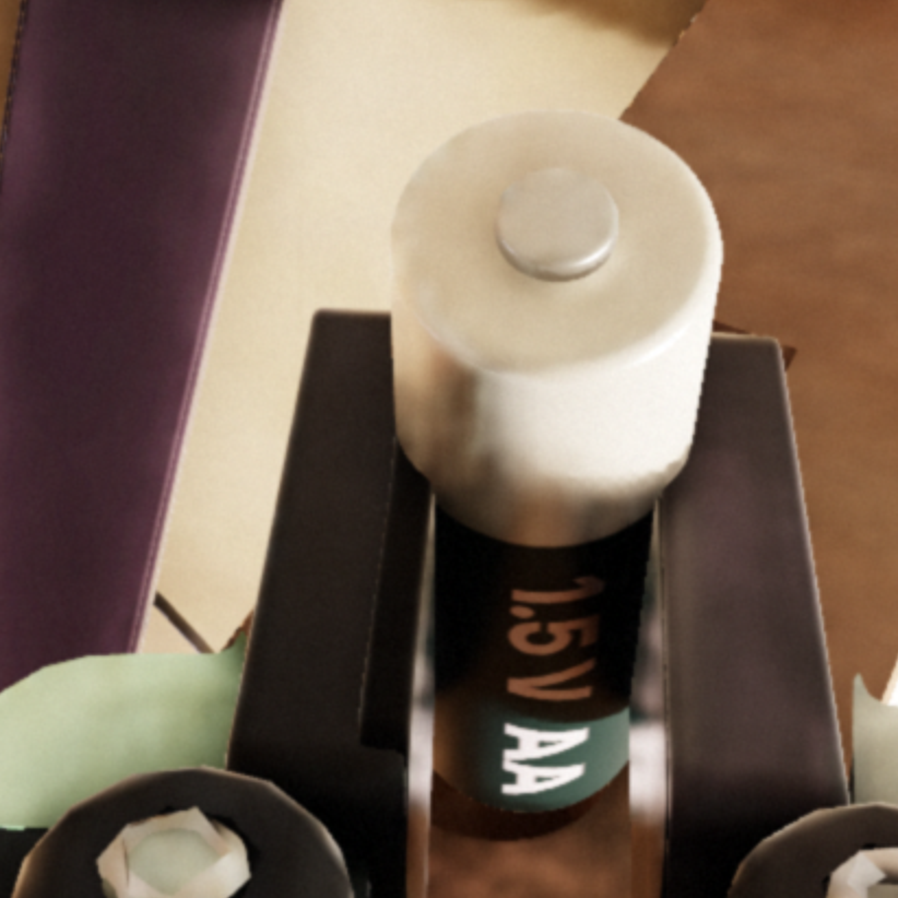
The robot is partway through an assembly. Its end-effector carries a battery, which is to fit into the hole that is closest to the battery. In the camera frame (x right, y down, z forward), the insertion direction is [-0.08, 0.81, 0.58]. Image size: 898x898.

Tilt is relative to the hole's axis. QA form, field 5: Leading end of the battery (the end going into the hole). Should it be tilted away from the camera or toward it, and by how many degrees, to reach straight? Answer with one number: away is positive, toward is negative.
-19.0°

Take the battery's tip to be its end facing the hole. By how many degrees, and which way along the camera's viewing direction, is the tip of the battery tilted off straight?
19.0° away from the camera

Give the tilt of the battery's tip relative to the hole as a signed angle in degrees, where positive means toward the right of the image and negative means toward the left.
+2.5°

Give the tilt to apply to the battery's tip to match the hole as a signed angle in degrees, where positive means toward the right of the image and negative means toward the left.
-2.5°

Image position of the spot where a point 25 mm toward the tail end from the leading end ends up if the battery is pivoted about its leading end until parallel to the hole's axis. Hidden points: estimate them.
(577, 387)

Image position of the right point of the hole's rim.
(616, 759)

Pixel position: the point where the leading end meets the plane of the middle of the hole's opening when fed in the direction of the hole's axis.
(519, 740)

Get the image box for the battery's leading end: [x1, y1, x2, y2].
[406, 597, 643, 820]

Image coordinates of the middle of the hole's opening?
(489, 736)

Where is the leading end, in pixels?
(524, 705)

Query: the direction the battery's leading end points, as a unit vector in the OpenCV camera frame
[0.02, 0.59, 0.81]

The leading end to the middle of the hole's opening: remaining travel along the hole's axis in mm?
3.1 mm

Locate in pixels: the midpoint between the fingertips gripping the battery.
(539, 472)

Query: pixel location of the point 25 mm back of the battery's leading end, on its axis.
(538, 504)
